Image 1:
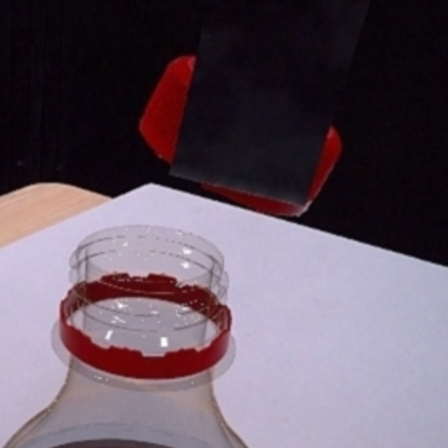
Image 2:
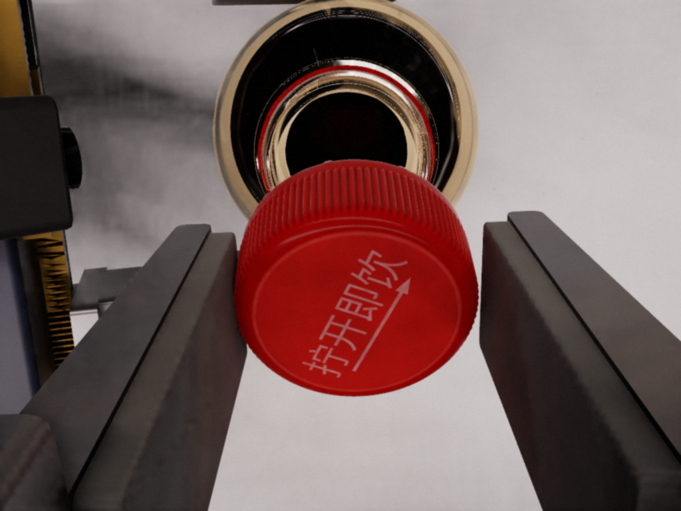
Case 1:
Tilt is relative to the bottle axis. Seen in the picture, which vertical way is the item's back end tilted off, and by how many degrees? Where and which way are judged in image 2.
Down, 21°
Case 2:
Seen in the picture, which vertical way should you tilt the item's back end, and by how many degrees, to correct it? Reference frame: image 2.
Up, 21°
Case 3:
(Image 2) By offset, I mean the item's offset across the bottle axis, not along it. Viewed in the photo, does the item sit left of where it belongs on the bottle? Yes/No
No
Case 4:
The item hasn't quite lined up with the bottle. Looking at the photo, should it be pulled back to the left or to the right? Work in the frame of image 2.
It should be pulled back to the left.
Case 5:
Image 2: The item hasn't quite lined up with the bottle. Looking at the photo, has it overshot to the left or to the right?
It has overshot to the right.
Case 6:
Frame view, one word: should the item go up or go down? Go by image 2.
up
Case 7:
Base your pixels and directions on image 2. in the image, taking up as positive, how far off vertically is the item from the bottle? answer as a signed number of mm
-10.3 mm
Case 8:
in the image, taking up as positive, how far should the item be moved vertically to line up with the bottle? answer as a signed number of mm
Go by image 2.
+10.3 mm
